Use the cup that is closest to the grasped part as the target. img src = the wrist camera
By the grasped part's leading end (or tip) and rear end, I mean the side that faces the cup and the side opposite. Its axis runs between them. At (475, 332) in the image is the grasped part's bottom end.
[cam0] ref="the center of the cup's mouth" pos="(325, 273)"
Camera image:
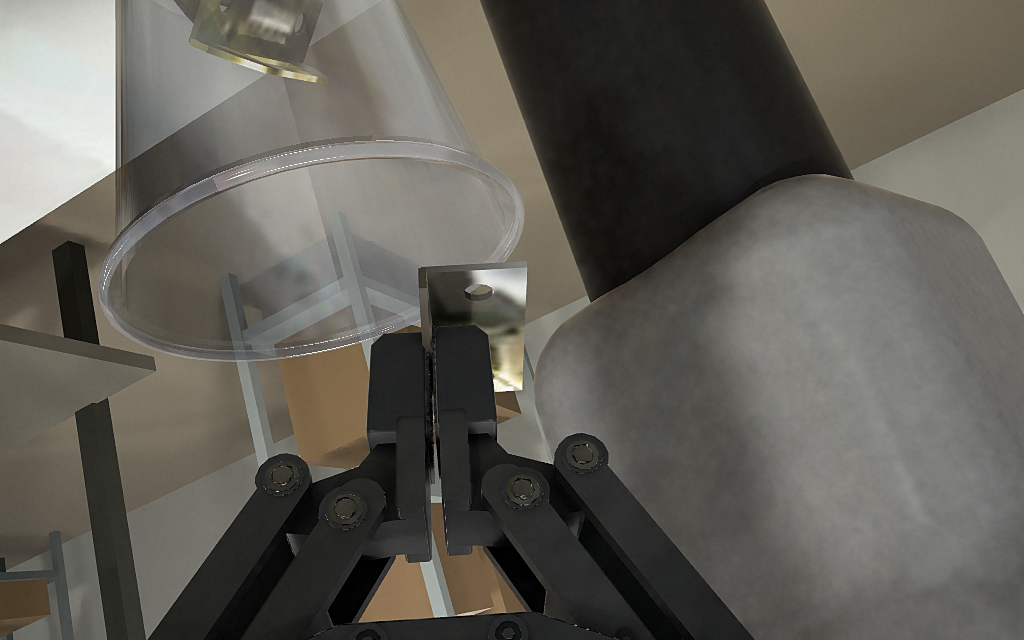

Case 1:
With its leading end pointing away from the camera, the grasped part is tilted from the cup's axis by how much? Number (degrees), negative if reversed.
11
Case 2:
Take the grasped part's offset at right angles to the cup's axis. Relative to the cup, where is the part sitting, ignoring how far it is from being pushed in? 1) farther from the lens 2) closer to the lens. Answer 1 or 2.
1
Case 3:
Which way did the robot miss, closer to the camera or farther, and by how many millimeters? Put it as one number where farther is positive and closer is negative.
+5.0 mm
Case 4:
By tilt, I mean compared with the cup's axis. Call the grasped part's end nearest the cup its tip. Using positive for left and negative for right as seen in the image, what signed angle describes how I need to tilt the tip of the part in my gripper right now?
13°
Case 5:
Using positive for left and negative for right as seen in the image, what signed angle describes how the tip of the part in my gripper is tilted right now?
-13°
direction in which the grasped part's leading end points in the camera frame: [-0.07, -0.84, 0.53]
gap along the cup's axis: 1.56 cm
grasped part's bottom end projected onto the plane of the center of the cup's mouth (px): (450, 252)
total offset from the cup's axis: 2.21 cm
